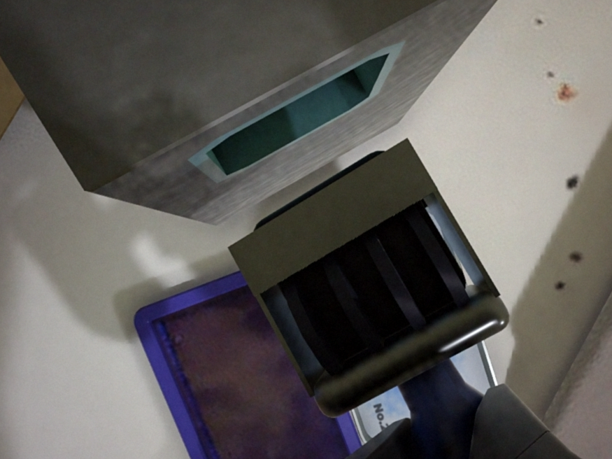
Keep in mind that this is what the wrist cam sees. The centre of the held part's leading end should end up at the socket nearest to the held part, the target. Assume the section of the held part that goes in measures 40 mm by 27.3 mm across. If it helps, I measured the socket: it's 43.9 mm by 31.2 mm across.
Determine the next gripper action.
Tilt the held part's back end 9 degrees away from the camera, pivoting on its leading end. Turn it 12 degrees clockwise, as seen from its back end. Move the held part 4 mm right and 11 mm away from the camera. Then push it straight in.

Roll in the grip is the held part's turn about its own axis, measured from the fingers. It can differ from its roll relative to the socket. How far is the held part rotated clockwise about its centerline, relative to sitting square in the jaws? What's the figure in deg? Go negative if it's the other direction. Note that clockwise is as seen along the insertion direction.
16

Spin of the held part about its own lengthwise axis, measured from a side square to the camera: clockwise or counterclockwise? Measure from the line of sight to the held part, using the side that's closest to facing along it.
counterclockwise

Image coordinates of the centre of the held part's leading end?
[319, 190]

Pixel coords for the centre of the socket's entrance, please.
[299, 121]

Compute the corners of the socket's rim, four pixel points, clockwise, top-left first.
[202, 150], [392, 47], [367, 100], [228, 177]

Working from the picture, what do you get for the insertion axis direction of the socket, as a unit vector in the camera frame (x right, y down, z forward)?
[-0.50, -0.86, -0.07]

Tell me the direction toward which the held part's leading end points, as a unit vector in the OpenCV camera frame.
[-0.49, -0.87, 0.08]

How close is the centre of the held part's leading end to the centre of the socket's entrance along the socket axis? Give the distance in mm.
17 mm

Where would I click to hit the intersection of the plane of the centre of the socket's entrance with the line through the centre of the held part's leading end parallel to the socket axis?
[278, 118]

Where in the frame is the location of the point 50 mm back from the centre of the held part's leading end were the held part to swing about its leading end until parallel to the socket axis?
[432, 384]
